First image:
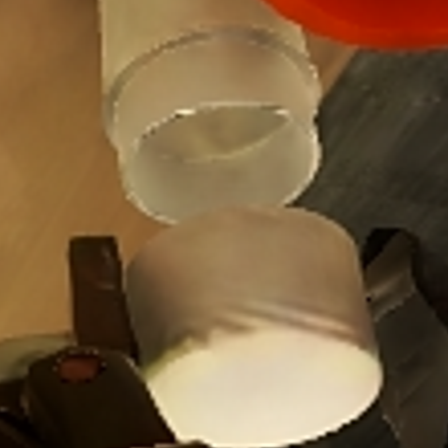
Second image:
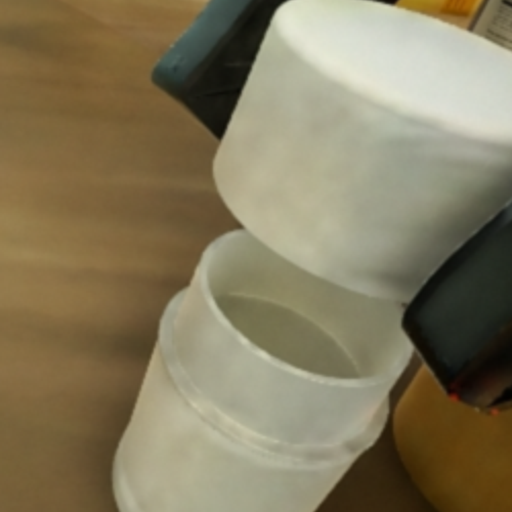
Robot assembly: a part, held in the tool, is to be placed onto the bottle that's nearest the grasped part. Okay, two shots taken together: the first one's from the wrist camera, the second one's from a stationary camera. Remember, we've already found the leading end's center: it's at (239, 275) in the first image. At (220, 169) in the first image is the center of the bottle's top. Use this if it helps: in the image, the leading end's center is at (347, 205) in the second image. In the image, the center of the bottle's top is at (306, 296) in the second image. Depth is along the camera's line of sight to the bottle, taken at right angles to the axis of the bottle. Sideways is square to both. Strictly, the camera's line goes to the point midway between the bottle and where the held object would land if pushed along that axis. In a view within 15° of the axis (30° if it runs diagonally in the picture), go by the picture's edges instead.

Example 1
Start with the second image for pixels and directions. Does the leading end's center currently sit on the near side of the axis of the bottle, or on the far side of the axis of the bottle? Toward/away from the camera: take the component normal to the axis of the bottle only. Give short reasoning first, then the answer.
The second image: leading end at (347, 205), bottle at (306, 296)
The first image: leading end at (239, 275), bottle at (220, 169)
Let g be the gap along the axis, d the offset away from the second image's camera, and s the offset to the right in the second image
s ≈ -0.6 mm
In the second image it looks 11.8 mm out along the axis: 0.81 g + 0.59 d = 11.8
In the first image it looks 15.2 mm out along the axis: 0.78 g - 0.59 d - 0.2 s = 15.2
Solving: g = 16.9 mm, d = -3.2 mm
Answer: near side
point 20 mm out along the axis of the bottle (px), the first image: (237, 281)
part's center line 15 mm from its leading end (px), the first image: (254, 367)
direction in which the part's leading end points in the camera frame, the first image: [-0.02, -0.80, 0.60]
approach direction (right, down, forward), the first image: [-0.02, -0.80, 0.60]
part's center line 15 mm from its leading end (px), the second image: (405, 94)
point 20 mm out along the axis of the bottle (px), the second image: (369, 175)
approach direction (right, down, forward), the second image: [-0.22, 0.81, 0.55]
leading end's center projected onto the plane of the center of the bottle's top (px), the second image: (294, 307)
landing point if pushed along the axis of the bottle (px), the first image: (225, 182)
